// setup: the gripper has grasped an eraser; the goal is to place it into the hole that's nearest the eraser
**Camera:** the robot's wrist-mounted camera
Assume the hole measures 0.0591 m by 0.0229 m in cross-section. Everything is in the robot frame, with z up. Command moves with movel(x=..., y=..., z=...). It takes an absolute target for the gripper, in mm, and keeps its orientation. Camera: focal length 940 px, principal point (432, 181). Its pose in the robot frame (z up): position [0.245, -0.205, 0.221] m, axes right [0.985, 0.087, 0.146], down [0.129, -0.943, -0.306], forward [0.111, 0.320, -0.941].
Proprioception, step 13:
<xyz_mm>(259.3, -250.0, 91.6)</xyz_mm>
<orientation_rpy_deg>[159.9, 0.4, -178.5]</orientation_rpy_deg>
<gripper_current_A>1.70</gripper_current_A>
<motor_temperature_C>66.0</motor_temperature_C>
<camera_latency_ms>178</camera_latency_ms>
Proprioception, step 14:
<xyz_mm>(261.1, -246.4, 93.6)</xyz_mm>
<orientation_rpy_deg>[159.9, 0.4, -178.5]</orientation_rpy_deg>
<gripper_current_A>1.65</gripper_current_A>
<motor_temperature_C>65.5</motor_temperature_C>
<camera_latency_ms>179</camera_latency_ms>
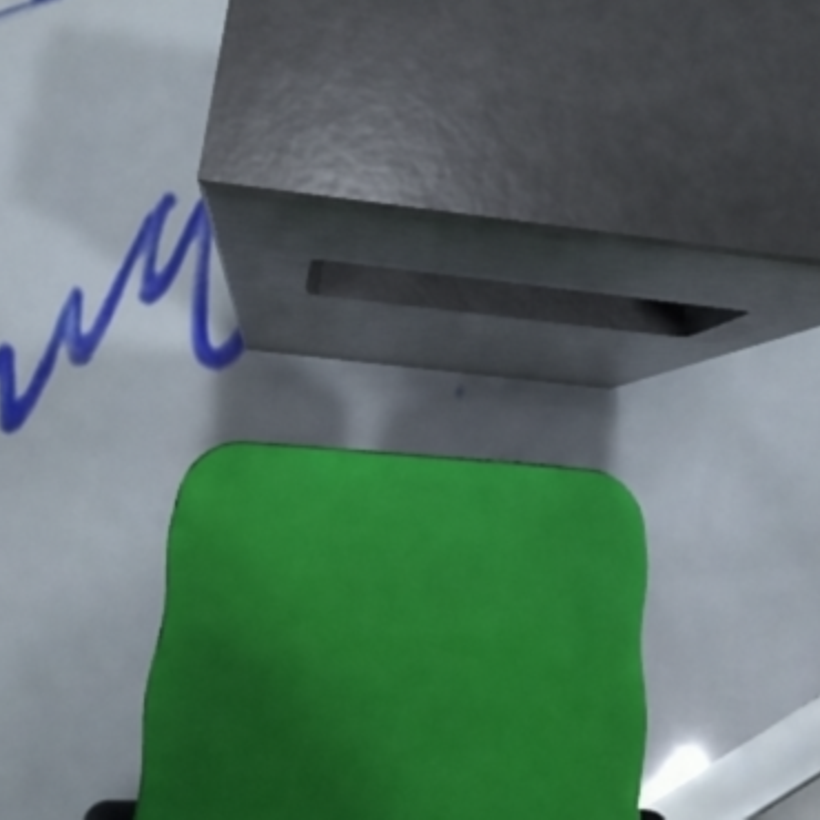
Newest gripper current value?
1.65 A
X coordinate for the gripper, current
261.1
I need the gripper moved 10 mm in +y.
movel(x=261.1, y=-236.4, z=93.6)
